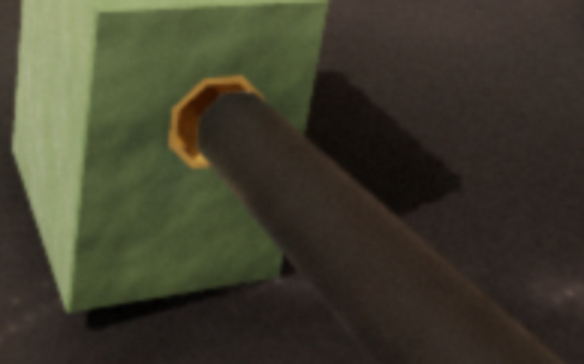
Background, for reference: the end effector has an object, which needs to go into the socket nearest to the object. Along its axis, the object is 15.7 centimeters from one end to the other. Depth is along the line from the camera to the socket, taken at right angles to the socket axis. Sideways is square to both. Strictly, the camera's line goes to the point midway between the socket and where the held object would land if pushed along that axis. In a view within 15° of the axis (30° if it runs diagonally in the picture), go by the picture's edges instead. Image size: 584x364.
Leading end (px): [231, 126]
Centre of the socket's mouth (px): [217, 122]
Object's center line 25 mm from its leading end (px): [303, 199]
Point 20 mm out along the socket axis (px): [269, 191]
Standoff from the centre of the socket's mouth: 6.7 mm
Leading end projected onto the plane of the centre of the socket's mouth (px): [215, 106]
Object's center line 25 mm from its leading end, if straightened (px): [306, 222]
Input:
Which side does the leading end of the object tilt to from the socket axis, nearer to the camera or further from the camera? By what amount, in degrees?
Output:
Further, 8 degrees
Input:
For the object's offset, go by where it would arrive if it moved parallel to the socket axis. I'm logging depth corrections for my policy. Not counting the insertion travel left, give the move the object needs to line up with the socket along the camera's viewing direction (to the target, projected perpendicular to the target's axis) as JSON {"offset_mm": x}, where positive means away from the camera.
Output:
{"offset_mm": 3.2}
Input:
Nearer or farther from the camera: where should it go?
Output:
farther
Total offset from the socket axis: 3.6 mm
